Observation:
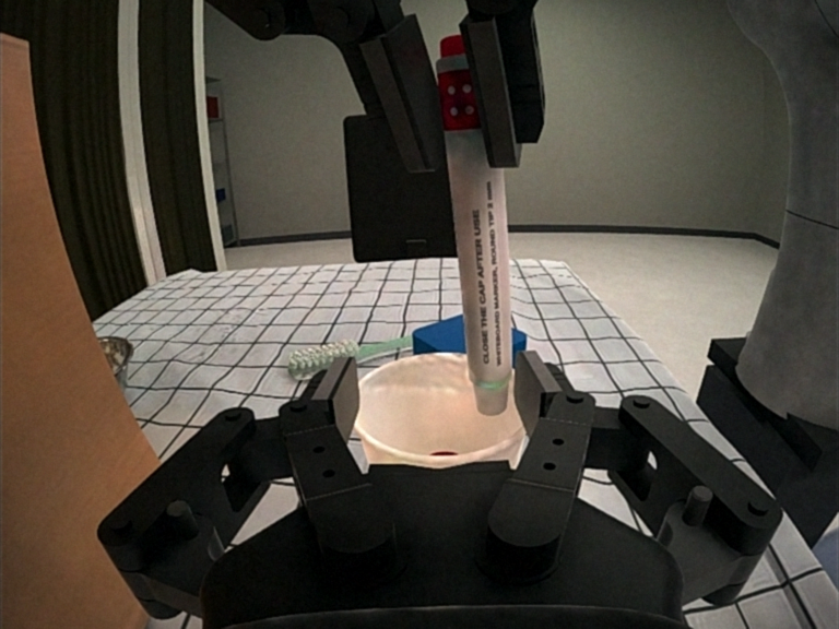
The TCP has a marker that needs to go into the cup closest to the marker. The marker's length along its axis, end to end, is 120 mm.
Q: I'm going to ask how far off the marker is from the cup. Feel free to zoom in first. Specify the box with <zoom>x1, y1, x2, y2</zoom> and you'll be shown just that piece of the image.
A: <zoom>170, 119, 680, 629</zoom>
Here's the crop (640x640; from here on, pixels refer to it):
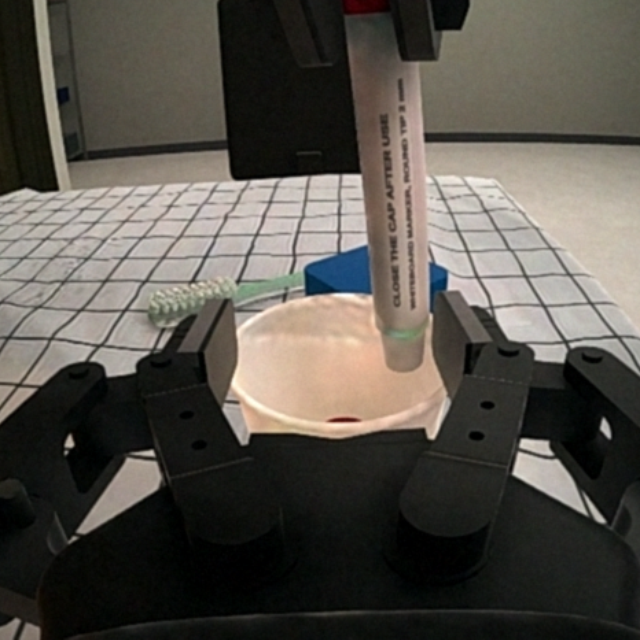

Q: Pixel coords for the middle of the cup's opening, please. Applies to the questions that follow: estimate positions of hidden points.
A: (341, 348)

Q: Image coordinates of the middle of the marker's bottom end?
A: (403, 360)

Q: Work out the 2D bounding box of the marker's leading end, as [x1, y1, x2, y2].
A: [384, 348, 423, 373]

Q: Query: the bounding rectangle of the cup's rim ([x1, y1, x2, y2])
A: [229, 295, 452, 422]

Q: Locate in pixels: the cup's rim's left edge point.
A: (232, 345)

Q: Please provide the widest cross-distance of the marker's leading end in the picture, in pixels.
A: 39 px

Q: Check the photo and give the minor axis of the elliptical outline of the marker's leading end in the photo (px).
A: 25 px

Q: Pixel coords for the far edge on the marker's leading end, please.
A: (402, 348)

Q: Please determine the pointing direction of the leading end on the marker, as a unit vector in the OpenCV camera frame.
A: [0.13, 0.89, 0.44]

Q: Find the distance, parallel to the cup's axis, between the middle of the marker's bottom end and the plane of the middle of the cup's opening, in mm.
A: 5 mm

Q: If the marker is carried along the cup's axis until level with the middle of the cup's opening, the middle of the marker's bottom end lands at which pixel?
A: (403, 373)

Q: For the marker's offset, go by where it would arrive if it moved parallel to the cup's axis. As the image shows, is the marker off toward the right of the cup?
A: Yes

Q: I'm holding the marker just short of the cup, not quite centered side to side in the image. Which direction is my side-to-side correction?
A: Leftward.

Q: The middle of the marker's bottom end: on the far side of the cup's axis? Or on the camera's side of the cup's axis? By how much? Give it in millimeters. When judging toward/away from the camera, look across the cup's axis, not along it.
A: camera's side, 13 mm

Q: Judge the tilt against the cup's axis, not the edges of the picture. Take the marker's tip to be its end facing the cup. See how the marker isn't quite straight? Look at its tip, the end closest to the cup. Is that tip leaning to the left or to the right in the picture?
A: Right

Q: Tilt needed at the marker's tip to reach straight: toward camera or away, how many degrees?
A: Toward, 4°

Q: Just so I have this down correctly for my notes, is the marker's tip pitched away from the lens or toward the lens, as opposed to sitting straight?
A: Away
